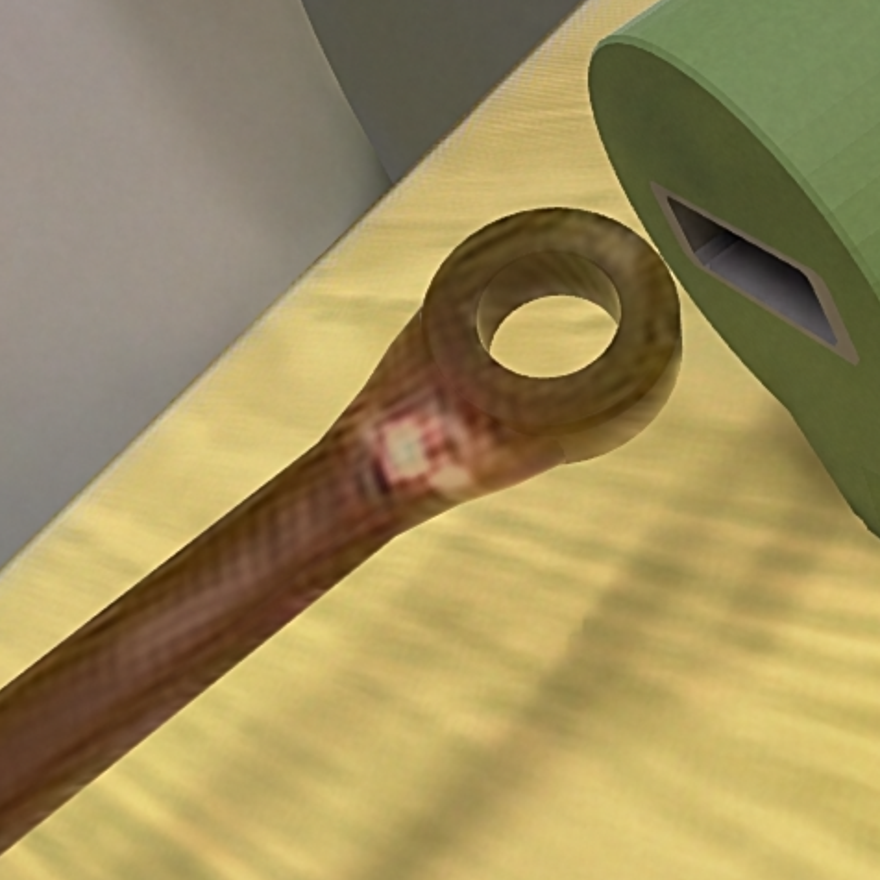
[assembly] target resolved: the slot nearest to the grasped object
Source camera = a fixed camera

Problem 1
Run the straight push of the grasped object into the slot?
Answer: Not yet. Tilt the grasped object's tail end 2 deg up in the image and 5 deg farther from the camera, pivoting on its leading end. Roll it 31 deg counterclockwise, as seen from its tail end. Shift the grasped object 7 mm down in the image and 5 mm closer to the camera. Then guide it straight in.
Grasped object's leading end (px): (648, 257)
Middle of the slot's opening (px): (747, 267)
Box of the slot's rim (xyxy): [663, 193, 842, 351]
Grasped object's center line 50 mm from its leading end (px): (265, 560)
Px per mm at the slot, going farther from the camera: 2.8
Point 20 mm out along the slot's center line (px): (595, 380)
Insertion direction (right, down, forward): [0.79, -0.58, 0.19]
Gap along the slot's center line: 7 mm
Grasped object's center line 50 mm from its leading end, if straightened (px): (255, 543)
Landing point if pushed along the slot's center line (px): (697, 221)
